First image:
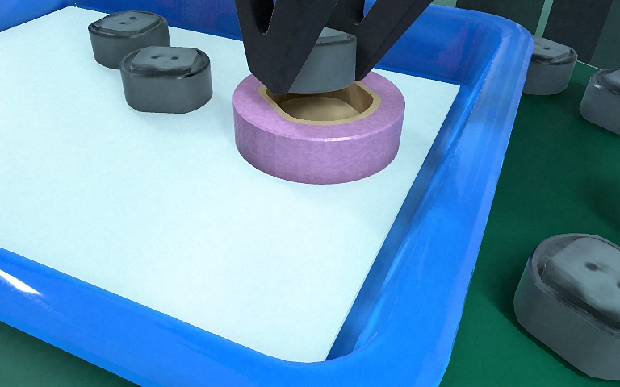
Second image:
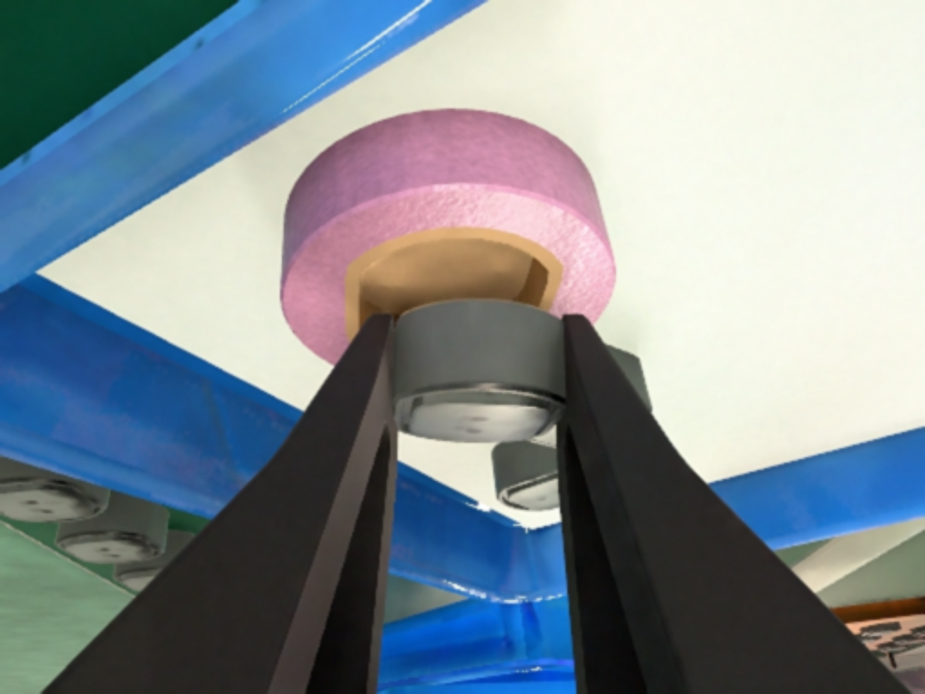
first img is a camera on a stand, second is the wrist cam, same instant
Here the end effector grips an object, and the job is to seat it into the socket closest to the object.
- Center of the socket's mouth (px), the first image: (319, 94)
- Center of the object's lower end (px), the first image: (304, 82)
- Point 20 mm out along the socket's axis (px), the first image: (322, 25)
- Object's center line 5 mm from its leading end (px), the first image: (304, 64)
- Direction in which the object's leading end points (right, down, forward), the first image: [-0.01, 0.90, 0.43]
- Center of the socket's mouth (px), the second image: (450, 306)
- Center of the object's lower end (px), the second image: (477, 334)
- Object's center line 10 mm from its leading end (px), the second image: (477, 399)
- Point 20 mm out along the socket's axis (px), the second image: (463, 429)
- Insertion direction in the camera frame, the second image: [-0.09, -0.85, 0.53]
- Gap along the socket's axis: 3.8 mm
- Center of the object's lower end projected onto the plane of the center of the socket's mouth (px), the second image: (474, 313)
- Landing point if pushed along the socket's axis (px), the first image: (304, 94)
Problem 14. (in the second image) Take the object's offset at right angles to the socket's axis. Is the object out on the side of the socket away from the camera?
Yes
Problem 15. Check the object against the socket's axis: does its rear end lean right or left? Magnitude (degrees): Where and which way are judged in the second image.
6 degrees left
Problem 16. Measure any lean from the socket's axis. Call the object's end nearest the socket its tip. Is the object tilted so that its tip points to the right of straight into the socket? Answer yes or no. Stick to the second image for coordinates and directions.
yes
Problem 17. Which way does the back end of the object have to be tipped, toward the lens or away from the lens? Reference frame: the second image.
Toward the lens
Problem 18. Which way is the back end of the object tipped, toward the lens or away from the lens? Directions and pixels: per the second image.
Away from the lens
